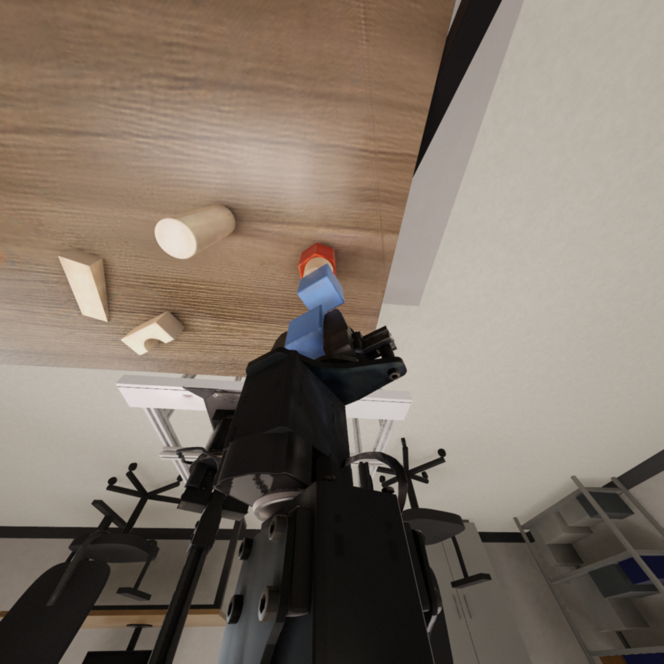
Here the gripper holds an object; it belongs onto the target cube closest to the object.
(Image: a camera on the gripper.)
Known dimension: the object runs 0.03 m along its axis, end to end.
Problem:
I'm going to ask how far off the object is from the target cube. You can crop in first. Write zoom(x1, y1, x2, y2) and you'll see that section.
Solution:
zoom(250, 250, 380, 380)
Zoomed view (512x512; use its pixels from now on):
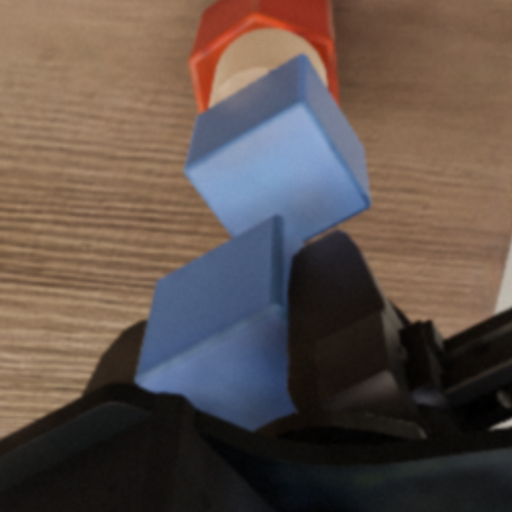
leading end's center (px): (258, 299)
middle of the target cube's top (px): (278, 189)
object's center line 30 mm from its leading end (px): (253, 401)
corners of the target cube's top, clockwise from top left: (179, 170), (304, 98), (374, 208), (255, 271)
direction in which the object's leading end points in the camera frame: [-0.02, -0.59, 0.81]
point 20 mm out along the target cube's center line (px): (276, 237)
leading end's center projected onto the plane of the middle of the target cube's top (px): (262, 240)

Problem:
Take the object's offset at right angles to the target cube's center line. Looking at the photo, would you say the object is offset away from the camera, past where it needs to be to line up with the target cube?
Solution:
Yes

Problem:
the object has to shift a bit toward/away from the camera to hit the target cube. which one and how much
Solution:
toward, 12.4 mm
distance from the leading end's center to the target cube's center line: 12.7 mm
